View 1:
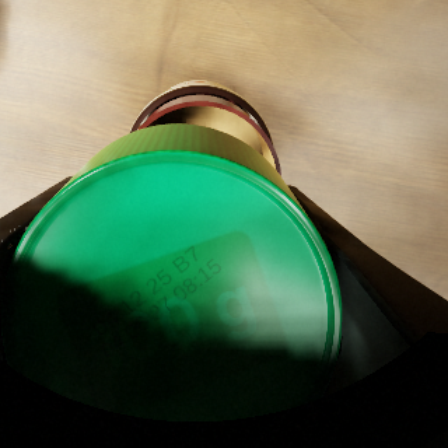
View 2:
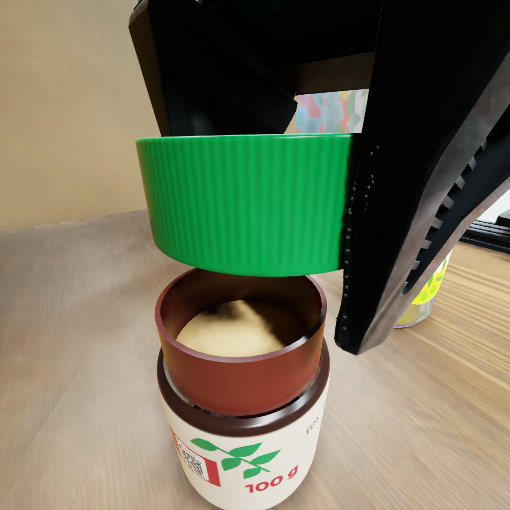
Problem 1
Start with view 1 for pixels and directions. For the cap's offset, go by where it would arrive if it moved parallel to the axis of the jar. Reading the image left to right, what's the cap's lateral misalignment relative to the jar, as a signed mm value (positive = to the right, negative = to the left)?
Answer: -6 mm

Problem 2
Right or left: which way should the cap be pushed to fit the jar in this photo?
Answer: It should be pushed to the right.

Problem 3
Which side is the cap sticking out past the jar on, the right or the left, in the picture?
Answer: left

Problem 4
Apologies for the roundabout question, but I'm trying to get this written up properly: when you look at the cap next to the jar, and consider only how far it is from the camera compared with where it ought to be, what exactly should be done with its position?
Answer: Move it closer to the camera

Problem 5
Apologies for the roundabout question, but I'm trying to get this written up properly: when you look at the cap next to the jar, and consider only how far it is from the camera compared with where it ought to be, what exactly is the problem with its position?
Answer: It's too far from the camera
